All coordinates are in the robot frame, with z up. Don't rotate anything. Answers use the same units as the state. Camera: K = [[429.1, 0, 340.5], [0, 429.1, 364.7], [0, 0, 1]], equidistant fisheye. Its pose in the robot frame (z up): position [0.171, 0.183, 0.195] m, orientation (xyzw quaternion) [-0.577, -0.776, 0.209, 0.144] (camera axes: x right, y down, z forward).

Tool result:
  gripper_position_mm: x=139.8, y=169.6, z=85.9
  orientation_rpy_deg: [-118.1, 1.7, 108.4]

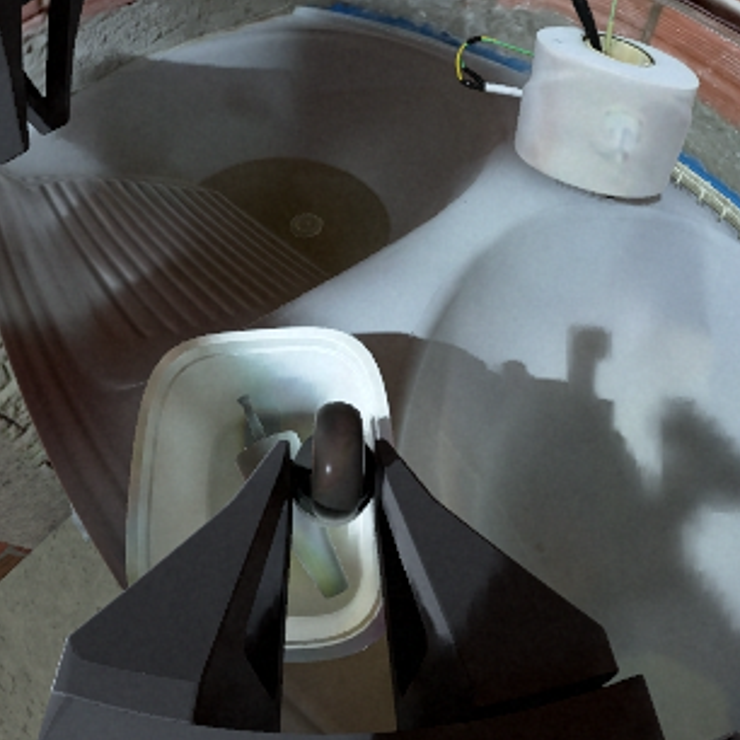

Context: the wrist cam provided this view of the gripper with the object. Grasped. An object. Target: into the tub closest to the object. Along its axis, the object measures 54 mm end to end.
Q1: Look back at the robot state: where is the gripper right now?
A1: x=139.8, y=169.6, z=85.9
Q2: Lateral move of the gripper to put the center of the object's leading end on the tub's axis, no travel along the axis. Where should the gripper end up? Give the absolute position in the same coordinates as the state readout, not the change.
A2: x=143.7, y=145.3, z=85.9
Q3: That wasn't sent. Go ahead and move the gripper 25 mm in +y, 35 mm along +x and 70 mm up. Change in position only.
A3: x=35.0, y=25.0, z=70.0
